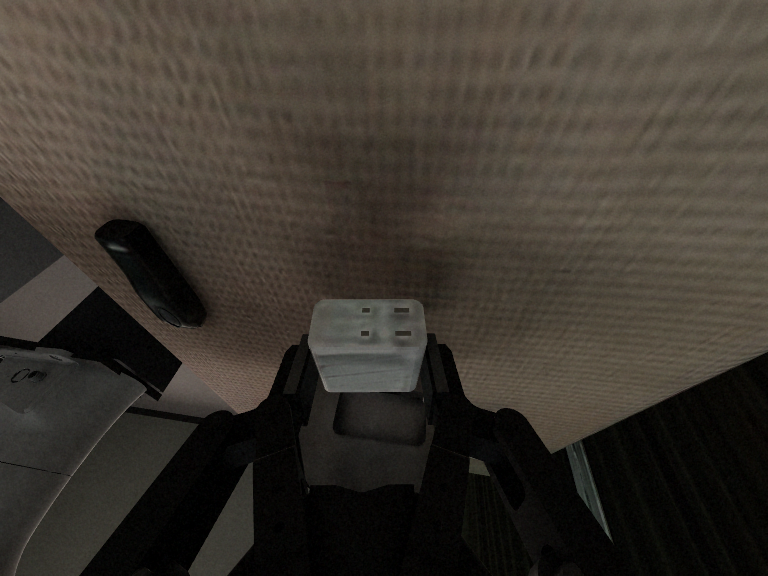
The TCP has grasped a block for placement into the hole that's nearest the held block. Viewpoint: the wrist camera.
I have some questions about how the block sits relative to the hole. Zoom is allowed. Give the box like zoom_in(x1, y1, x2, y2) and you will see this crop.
zoom_in(290, 260, 510, 480)
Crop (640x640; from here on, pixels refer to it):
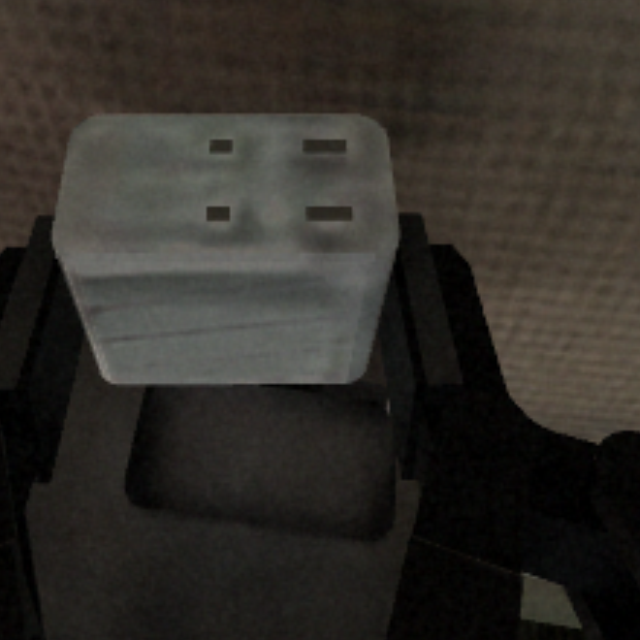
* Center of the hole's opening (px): (265, 442)
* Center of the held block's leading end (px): (234, 318)
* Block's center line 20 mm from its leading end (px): (232, 270)
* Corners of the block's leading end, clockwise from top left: (112, 257), (358, 257), (369, 385), (95, 387)
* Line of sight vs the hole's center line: 18°
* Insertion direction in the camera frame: [-0.02, 0.66, 0.75]
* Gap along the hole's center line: 33.7 mm
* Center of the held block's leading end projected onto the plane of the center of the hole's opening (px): (237, 383)
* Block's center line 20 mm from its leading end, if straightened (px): (232, 269)
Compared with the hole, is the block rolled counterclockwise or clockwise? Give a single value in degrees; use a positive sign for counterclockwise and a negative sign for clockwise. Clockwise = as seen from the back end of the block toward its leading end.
+8
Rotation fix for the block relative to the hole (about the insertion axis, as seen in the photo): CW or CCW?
CW
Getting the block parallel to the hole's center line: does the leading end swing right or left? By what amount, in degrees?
0°
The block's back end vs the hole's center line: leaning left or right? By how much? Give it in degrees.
0°
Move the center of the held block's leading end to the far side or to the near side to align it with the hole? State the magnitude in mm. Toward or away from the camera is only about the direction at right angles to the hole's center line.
13.4 mm to the near side
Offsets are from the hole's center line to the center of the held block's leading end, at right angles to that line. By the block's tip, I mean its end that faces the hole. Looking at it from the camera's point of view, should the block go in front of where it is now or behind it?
front
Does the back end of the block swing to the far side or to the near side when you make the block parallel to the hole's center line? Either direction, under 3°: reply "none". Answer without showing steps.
none
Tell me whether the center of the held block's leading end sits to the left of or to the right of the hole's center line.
Left
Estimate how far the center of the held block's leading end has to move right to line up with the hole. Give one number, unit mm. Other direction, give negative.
+6.1
